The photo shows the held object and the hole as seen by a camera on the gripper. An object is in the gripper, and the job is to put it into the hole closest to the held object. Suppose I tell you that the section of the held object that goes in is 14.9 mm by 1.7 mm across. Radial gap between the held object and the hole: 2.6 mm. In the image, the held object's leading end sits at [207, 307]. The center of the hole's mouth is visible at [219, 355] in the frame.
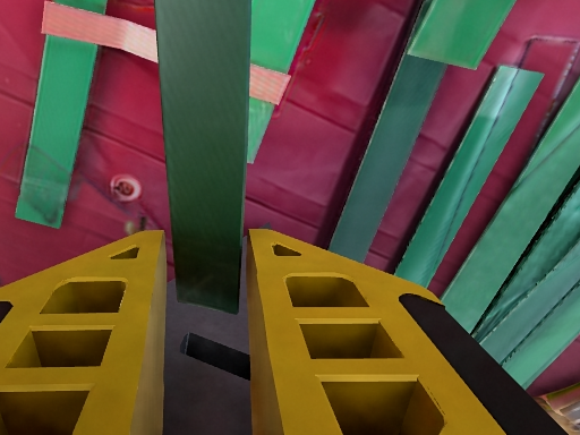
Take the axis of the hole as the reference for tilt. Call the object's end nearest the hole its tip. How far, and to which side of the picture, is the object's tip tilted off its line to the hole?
9° to the right

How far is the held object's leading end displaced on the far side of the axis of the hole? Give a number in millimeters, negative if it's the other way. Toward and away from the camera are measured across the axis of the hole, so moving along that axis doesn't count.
-8

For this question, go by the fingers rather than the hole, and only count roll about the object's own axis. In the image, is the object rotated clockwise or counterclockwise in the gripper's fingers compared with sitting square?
clockwise

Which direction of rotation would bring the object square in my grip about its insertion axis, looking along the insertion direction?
Counterclockwise

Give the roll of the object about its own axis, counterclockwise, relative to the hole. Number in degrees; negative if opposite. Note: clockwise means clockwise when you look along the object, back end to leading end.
0

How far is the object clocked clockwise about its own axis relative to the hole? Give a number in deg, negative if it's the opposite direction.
0

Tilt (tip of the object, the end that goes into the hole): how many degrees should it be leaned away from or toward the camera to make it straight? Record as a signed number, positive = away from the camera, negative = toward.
-9°

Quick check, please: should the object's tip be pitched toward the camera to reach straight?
Yes

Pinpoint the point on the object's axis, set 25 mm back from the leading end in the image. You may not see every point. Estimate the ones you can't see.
[202, 221]

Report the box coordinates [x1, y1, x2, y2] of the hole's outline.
[179, 332, 258, 380]

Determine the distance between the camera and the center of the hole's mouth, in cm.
13.3 cm

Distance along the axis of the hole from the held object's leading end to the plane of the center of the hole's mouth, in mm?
23 mm

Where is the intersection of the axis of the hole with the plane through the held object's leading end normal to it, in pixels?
[233, 285]

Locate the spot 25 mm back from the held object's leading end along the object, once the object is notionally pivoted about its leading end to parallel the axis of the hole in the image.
[224, 212]

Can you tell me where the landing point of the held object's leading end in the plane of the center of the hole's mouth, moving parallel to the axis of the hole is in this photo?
[193, 380]
